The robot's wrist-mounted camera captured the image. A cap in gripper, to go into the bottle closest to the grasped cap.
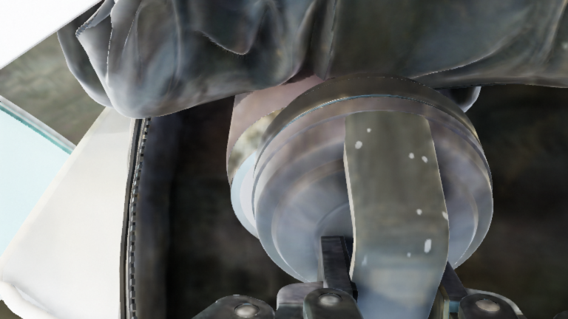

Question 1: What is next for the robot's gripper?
Swing the cap's tail end 3° away from the camera, pivoting on its leading end. Shift the cap 15 mm left and 31 mm away from the camera. Then push it straight in.
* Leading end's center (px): (363, 156)
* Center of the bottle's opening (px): (325, 200)
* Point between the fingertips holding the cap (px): (372, 267)
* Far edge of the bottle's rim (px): (330, 252)
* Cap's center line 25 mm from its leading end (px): (369, 206)
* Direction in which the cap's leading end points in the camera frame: [0.02, -0.65, 0.76]
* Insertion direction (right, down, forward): [0.03, -0.70, 0.72]
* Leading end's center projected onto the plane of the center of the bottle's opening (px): (362, 141)
